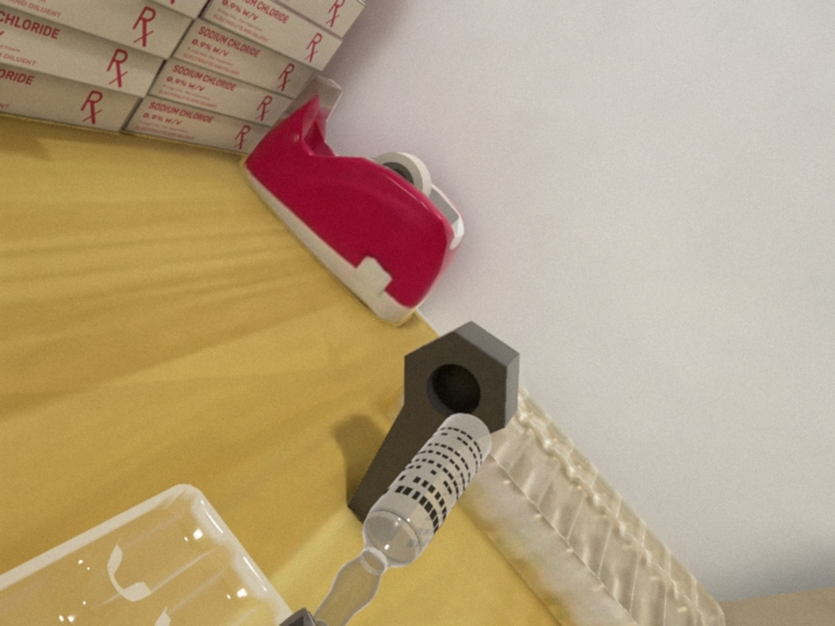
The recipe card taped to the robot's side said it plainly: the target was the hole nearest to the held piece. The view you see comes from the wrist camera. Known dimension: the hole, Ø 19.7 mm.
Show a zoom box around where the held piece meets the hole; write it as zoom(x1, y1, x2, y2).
zoom(340, 320, 590, 570)
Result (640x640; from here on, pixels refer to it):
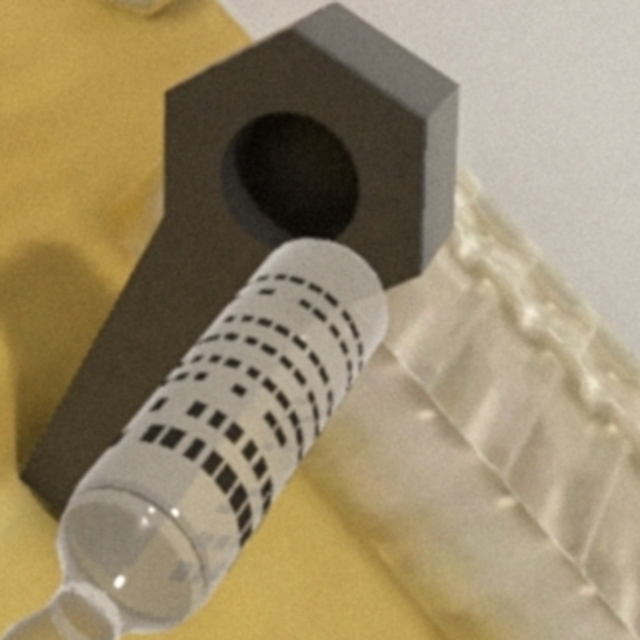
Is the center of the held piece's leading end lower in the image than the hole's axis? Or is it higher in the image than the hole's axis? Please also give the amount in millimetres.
11.8 mm lower
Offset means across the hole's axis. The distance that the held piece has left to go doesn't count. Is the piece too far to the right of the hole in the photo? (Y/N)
Y
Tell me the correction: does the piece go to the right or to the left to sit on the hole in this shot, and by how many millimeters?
To the left, 8.1 millimeters
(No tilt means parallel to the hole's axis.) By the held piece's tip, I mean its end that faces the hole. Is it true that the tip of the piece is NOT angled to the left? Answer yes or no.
yes
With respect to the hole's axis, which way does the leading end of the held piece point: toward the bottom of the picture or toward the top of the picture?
up
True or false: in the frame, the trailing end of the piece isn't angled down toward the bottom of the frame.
False
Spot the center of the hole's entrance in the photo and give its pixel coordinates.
(288, 182)
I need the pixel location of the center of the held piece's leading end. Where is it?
(328, 293)
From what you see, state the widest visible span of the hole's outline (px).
147
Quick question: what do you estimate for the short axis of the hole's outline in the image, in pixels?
132
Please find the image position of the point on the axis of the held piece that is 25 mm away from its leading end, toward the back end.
(245, 404)
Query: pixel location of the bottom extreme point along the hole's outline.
(287, 252)
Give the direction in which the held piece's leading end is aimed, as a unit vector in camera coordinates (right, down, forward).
[0.46, -0.36, 0.81]
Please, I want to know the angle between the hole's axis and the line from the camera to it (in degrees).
24
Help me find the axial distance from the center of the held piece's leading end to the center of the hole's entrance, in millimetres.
7.9
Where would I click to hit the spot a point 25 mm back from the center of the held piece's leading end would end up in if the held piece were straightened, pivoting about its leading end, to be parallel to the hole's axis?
(267, 366)
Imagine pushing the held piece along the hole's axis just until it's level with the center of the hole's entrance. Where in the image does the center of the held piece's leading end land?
(345, 274)
